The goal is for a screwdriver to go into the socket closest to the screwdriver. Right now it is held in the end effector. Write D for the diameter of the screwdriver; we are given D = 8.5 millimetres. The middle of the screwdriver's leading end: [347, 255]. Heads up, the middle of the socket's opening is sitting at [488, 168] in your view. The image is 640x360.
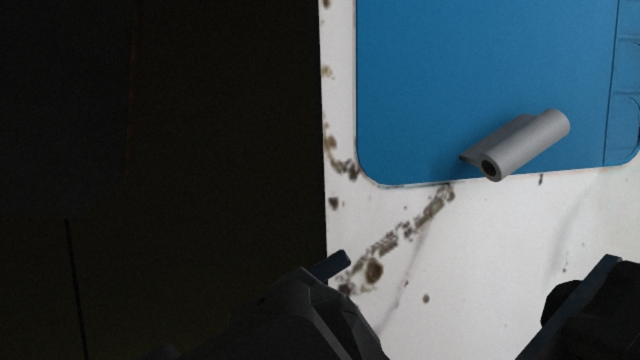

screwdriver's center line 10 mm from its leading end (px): [329, 267]
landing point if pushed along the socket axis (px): [489, 159]
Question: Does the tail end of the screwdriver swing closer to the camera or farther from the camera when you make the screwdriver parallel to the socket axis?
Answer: closer
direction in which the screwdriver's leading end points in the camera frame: [0.84, -0.54, -0.01]
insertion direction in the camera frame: [0.83, -0.52, 0.20]
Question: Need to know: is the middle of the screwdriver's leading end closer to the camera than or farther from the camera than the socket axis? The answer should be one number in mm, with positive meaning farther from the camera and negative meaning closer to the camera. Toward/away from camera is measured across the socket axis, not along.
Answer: -6
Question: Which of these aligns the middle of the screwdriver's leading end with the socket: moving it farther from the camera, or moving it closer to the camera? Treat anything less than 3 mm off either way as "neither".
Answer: farther
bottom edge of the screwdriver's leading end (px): [352, 263]
